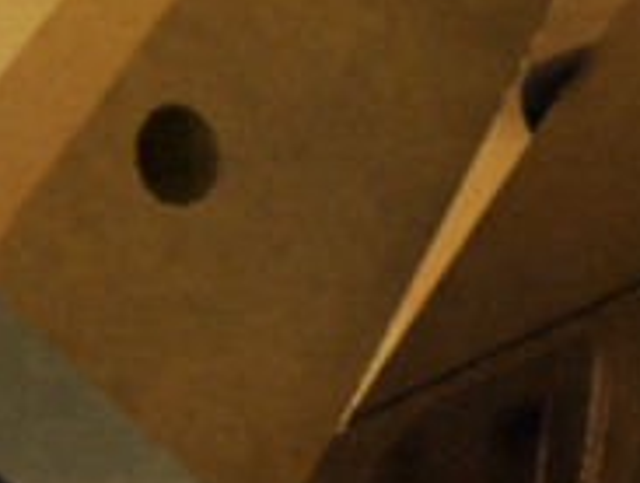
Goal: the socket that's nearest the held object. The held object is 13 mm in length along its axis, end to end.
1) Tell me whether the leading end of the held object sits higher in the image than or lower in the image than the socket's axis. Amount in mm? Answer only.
3.7 mm lower
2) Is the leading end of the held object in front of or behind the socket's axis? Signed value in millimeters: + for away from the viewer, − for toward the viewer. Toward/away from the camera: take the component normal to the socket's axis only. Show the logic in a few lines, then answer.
Leading end at [551, 112], socket at [178, 154]
Gap along the axis ≈ 35.3 mm
Pushed straight in, it lands at [223, 190]
Its miss has a component of 36.3 px away from the viewer
Scale that way ≈ 9.71 px/mm
Offset = 36.3 / 9.71 = 3.7 mm
Final answer: 3.7
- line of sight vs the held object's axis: 55 deg
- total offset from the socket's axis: 5.3 mm
